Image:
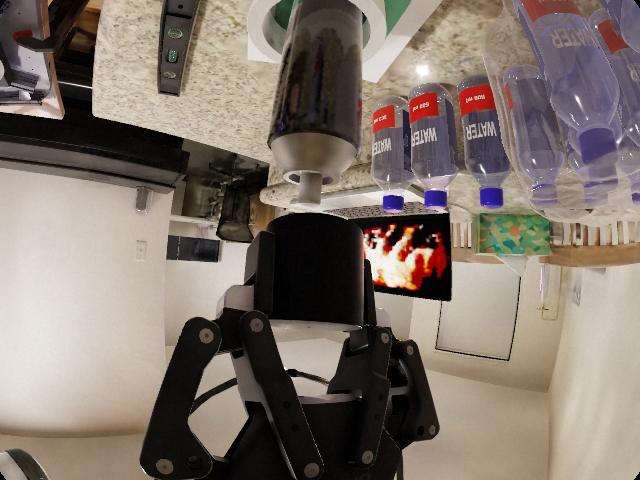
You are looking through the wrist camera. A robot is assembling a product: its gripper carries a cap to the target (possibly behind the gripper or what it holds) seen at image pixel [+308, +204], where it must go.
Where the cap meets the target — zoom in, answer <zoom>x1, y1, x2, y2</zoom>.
<zoom>260, 180, 390, 310</zoom>
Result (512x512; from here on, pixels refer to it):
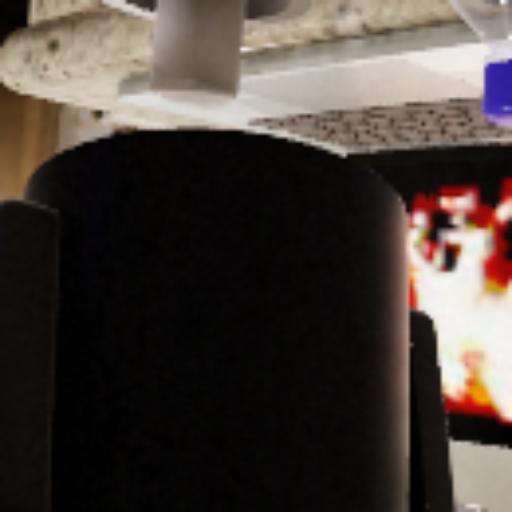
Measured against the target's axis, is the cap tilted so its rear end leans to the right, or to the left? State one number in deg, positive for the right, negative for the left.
0
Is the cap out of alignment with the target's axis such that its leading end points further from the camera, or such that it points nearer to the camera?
further
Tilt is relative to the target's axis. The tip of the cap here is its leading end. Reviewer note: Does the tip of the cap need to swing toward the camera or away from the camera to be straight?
The tip needs to swing 20° toward the camera.
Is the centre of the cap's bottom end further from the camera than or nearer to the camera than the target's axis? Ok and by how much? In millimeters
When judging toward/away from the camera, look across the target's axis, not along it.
Unclear from this view: probably between 7.0 mm nearer and 5.0 mm further. A closer look or another angle would help.
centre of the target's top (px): [192, 98]
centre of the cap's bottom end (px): [214, 220]
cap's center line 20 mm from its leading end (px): [205, 364]
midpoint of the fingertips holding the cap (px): [200, 273]
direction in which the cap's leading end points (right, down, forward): [0.05, -0.92, 0.40]
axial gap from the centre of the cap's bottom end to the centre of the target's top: 15.8 mm
